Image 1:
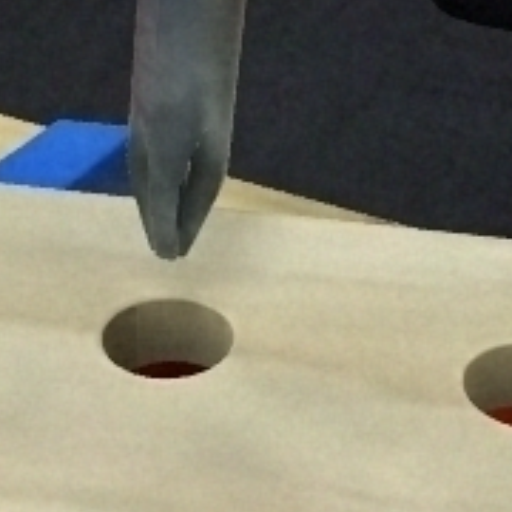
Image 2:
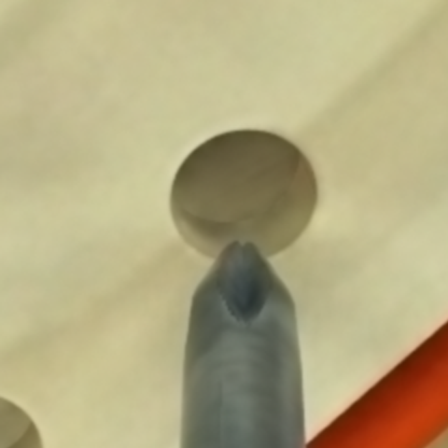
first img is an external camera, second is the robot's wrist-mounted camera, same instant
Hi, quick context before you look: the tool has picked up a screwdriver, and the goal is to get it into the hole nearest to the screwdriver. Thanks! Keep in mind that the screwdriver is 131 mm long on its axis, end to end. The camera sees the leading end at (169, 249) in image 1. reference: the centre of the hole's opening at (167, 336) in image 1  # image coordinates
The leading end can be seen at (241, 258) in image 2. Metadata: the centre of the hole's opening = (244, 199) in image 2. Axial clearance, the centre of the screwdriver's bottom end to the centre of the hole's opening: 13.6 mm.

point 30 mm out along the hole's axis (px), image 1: (158, 104)
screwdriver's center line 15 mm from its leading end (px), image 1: (179, 139)
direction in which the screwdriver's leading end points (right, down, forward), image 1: [-0.07, 0.73, 0.68]
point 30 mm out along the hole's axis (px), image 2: (299, 355)
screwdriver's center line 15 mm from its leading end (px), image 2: (242, 343)
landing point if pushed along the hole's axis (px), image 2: (219, 193)
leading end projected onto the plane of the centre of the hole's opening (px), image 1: (173, 350)
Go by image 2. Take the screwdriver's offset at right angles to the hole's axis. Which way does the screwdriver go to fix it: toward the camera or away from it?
Away from the camera, 1.5 mm.
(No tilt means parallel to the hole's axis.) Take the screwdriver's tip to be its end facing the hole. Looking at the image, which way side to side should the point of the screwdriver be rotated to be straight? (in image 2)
Left
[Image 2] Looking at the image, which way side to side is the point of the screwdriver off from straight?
Right
